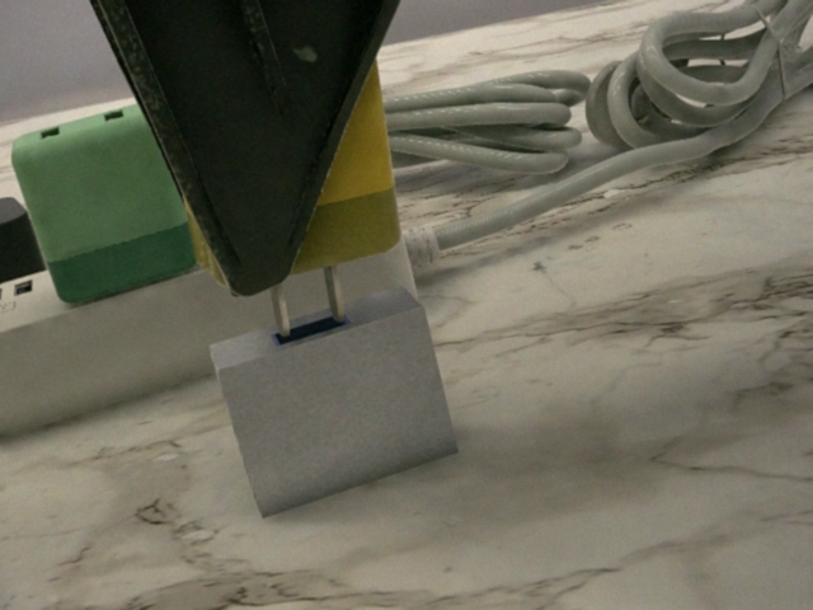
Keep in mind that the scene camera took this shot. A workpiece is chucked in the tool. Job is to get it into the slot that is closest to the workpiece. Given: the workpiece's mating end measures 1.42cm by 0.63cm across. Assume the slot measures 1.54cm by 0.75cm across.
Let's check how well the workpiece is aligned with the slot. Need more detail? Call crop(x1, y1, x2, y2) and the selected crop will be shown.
crop(250, 250, 390, 390)
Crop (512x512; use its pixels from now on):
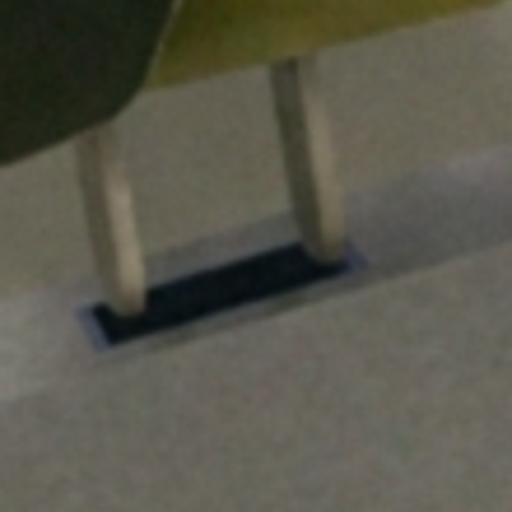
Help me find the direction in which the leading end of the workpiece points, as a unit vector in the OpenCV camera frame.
[0.13, 0.94, 0.33]
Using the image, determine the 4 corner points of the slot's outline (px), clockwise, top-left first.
(88, 307), (327, 233), (354, 270), (109, 346)
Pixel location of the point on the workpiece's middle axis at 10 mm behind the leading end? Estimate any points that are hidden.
(198, 125)
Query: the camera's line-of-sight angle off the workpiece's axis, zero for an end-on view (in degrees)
70.7
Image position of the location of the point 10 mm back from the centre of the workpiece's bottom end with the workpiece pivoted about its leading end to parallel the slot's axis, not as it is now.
(183, 129)
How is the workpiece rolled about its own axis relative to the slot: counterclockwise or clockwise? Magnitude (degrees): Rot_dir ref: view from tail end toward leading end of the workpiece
6.8° counterclockwise
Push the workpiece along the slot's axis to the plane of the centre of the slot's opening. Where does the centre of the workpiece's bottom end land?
(229, 299)
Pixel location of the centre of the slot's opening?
(220, 289)
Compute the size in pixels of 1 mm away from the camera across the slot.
5.8
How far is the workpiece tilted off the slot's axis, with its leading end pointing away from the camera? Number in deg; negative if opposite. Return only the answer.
-1.0
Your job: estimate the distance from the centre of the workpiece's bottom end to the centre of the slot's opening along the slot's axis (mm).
1.1
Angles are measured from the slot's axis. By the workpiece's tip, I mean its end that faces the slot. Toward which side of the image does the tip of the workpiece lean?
Left
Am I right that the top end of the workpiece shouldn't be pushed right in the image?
Yes
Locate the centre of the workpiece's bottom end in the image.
(225, 282)
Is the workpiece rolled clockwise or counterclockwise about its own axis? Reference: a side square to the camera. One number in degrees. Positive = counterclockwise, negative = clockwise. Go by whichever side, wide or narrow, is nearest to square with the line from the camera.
+14.9
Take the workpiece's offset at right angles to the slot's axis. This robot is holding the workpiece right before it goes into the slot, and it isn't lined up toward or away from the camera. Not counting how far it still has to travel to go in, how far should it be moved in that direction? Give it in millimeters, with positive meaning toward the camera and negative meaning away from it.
-2.1 mm
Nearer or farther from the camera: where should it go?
farther
